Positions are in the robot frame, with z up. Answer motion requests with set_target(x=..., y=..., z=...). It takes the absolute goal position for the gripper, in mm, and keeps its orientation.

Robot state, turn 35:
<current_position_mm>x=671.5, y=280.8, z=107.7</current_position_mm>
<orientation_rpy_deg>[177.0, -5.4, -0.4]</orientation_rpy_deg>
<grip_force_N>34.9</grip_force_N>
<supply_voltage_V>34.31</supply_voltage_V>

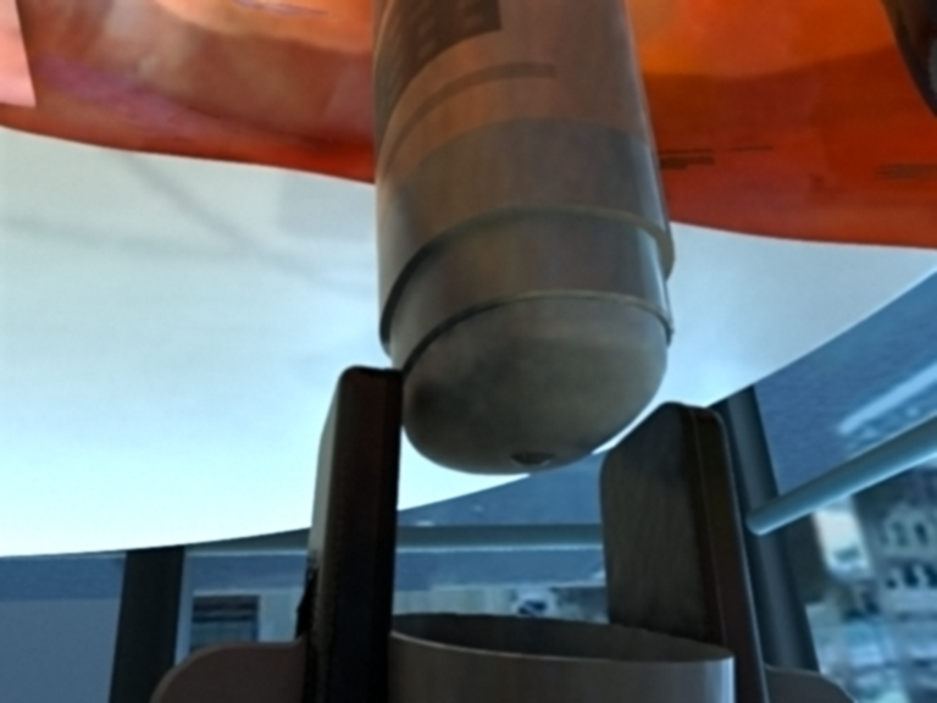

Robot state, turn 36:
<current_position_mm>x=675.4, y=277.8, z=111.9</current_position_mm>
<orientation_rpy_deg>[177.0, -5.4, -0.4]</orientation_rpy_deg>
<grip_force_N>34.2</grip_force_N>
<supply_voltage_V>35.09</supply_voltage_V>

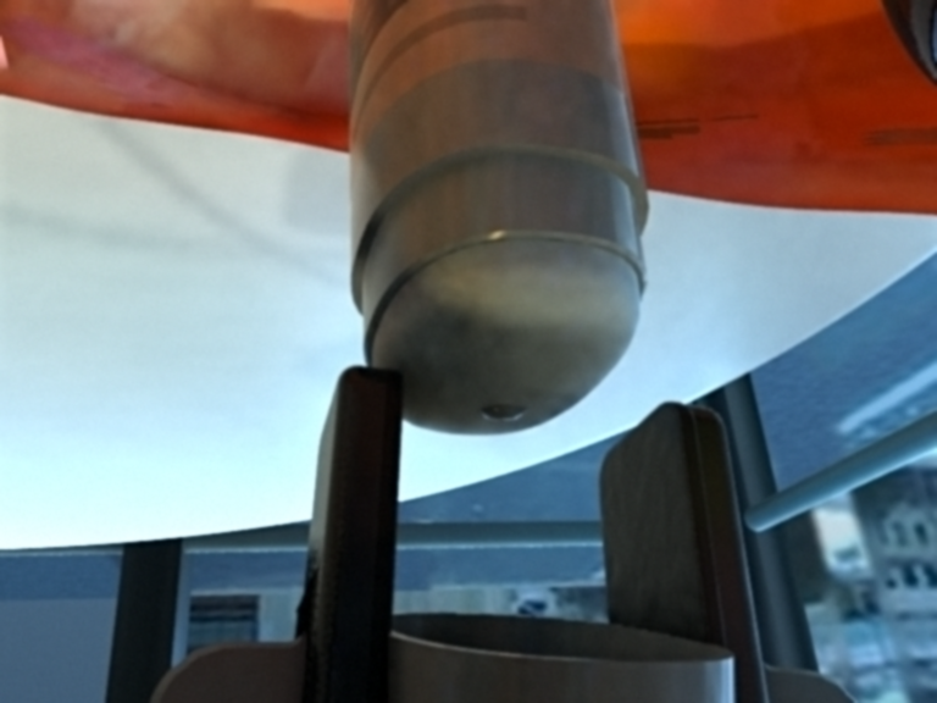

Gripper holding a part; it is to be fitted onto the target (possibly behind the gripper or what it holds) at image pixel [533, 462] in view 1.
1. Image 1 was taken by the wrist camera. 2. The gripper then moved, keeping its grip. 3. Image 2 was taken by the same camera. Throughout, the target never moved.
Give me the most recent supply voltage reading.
35.09 V

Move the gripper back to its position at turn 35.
set_target(x=671.5, y=280.8, z=107.7)
